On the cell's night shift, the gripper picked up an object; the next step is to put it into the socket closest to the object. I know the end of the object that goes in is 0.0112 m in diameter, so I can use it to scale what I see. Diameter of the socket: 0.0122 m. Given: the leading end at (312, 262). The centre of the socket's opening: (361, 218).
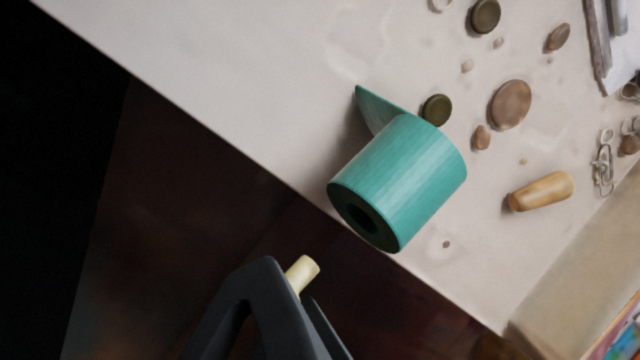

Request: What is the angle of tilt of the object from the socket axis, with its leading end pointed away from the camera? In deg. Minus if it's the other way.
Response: 1
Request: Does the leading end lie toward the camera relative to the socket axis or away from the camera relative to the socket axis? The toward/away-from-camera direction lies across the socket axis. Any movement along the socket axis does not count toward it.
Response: Away
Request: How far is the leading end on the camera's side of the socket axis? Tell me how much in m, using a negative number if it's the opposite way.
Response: -0.004
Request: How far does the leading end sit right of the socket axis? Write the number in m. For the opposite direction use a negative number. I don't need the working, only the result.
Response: -0.002
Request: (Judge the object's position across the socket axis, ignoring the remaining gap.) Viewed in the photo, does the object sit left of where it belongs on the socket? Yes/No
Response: Yes
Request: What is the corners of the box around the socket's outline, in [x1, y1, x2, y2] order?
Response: [345, 203, 378, 234]
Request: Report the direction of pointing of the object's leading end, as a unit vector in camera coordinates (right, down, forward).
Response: [0.68, -0.66, 0.33]
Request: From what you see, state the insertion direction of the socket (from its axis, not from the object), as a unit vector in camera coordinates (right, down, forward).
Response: [0.68, -0.66, 0.31]
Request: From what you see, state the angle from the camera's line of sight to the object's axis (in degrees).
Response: 77°
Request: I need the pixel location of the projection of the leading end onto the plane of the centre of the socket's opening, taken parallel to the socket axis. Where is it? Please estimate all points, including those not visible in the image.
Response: (355, 218)
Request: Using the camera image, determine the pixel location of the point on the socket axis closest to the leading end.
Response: (318, 263)
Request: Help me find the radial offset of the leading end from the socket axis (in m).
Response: 0.004 m
